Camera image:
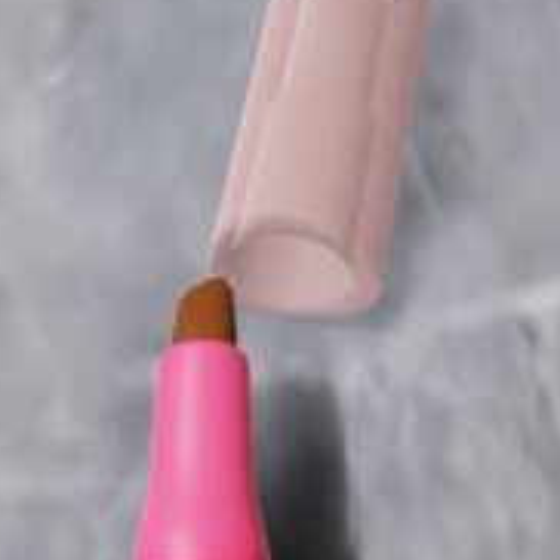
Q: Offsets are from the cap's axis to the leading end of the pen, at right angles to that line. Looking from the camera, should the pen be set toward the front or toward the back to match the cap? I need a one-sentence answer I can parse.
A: It should be set toward the back.
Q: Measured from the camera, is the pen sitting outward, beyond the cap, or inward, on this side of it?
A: Inward
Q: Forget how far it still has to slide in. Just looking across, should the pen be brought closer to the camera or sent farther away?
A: farther away
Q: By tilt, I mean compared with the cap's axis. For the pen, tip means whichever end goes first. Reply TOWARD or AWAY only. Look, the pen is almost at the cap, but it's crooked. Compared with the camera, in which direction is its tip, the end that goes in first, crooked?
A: TOWARD
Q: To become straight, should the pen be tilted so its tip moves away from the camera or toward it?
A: It should be tilted so its tip moves away from the camera.
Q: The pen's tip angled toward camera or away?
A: toward
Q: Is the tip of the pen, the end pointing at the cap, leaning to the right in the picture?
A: No
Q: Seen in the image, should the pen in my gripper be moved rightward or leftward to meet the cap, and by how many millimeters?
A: Rightward, 6.5 mm
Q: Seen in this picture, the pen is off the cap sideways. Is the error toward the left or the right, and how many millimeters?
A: Toward the left, 6.5 mm
